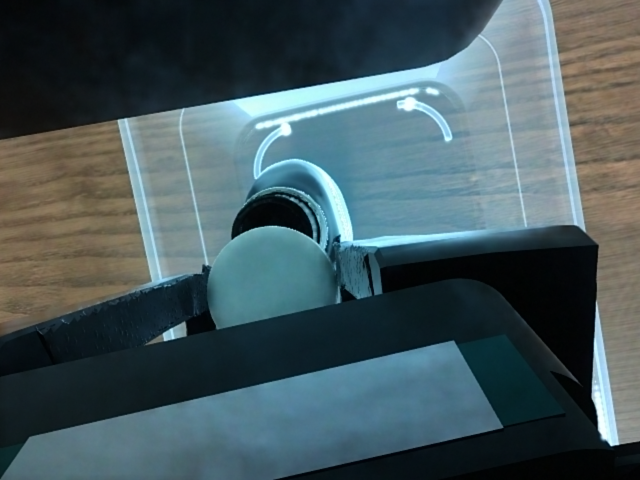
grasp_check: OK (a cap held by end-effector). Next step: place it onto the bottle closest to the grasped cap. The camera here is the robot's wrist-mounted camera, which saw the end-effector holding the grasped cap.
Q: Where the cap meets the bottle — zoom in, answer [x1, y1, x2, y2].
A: [120, 110, 410, 400]
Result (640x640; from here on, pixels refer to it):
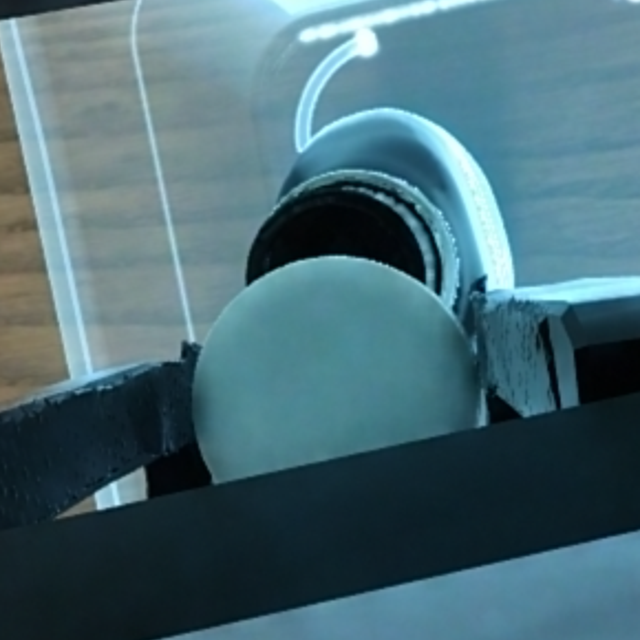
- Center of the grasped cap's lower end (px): x=351, y=393
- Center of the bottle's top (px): x=334, y=280
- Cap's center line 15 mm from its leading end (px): x=333, y=399
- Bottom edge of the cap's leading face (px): x=349, y=525
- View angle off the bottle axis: 14°
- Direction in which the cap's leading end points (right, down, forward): [0.03, 0.06, 1.00]
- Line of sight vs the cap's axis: 7°
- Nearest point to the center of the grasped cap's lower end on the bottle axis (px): x=297, y=294
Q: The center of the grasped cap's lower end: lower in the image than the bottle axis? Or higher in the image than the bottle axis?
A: Lower
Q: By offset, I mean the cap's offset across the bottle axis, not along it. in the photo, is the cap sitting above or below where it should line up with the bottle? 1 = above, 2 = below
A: 2
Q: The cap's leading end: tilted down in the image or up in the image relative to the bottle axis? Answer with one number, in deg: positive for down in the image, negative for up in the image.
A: +9
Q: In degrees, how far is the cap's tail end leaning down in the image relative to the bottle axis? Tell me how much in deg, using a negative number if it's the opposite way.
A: -9
